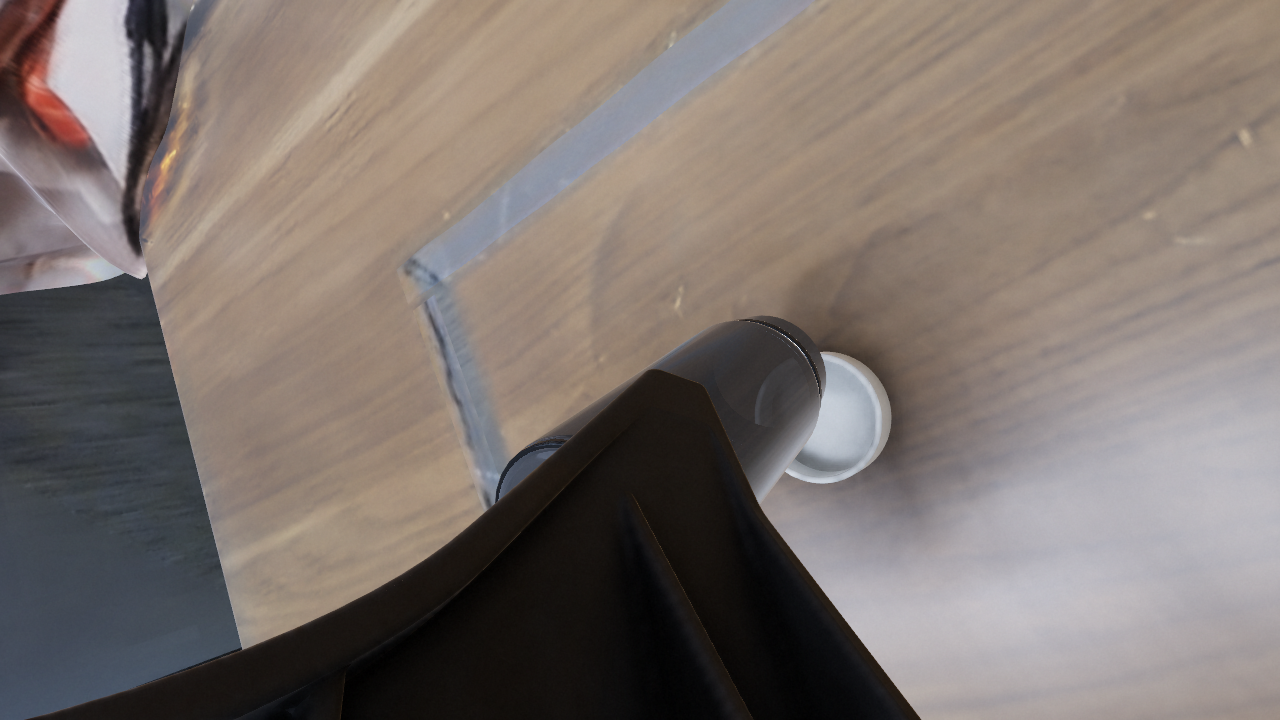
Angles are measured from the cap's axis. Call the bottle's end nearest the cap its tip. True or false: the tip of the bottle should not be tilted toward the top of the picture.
True
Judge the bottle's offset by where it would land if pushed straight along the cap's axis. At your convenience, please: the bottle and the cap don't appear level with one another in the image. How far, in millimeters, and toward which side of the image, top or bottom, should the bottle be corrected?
Toward the bottom, 14.3 mm
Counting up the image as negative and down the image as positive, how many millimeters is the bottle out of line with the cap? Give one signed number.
-14.3 mm
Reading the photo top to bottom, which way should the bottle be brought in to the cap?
Toward the bottom
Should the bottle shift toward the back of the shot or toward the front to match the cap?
Toward the front
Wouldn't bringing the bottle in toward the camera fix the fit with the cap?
Yes
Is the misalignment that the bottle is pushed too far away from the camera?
Yes
